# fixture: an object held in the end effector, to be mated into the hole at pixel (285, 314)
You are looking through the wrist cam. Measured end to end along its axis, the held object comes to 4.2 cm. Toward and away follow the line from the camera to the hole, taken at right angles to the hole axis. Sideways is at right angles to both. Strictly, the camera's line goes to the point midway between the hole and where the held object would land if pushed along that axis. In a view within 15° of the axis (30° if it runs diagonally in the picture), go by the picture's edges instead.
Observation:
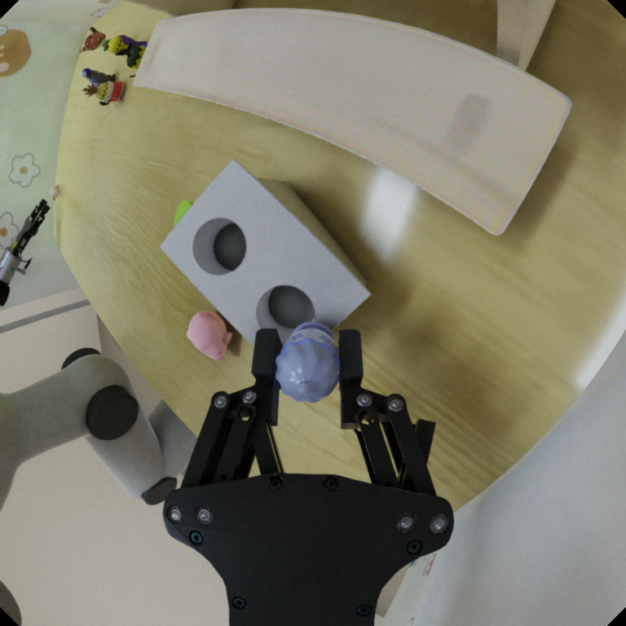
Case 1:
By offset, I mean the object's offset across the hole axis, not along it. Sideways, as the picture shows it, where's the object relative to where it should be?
Too far right
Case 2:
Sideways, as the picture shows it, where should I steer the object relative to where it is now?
Further left
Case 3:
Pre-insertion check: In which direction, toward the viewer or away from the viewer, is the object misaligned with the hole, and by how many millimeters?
Away from the viewer, 5 mm
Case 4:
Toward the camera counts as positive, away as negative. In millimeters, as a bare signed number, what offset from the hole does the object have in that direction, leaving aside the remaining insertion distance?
-5
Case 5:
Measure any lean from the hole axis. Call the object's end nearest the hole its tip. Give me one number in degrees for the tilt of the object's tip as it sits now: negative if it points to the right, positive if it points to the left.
+2°
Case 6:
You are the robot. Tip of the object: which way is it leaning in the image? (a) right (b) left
b
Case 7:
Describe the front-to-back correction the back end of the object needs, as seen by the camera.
Leaning toward the camera
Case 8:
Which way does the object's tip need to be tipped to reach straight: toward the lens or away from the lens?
Away from the lens, by 3°.
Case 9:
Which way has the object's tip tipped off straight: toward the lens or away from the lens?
Toward the lens, by 3°.
